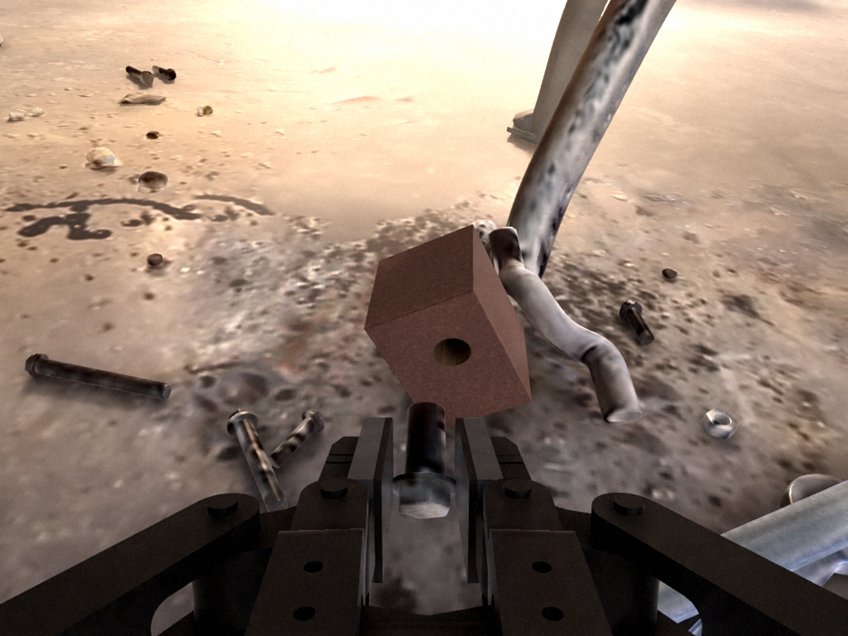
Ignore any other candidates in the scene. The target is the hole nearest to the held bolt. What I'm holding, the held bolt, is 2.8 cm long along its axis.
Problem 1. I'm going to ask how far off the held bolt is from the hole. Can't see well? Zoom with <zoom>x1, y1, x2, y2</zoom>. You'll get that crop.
<zoom>270, 290, 530, 550</zoom>
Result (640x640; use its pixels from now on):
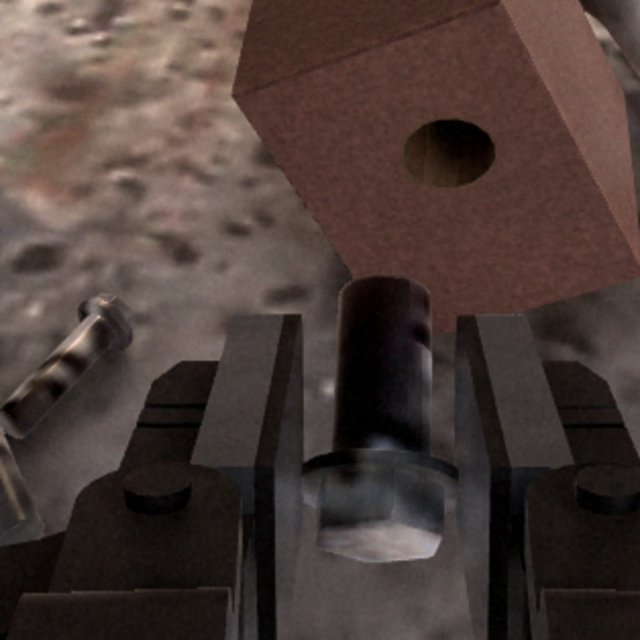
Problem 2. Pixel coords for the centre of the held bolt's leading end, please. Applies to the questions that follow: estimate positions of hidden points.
(385, 295)
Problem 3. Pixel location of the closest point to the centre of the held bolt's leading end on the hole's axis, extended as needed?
(442, 311)
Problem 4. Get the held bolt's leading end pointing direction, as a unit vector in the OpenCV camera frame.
[0.05, -0.80, 0.59]
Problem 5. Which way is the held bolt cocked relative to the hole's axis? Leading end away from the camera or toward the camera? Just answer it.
Toward
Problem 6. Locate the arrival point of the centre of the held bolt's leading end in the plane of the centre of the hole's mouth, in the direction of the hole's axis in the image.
(398, 138)
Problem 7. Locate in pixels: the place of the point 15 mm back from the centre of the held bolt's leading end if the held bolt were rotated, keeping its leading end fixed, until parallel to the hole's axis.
(377, 400)
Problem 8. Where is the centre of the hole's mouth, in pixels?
(448, 153)
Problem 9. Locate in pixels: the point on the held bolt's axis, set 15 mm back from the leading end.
(379, 423)
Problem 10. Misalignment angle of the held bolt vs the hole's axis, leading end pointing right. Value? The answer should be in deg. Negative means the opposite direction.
-1
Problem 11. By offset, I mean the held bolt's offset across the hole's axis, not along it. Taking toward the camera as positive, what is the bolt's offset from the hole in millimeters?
2 mm
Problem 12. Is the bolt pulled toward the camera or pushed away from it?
pulled
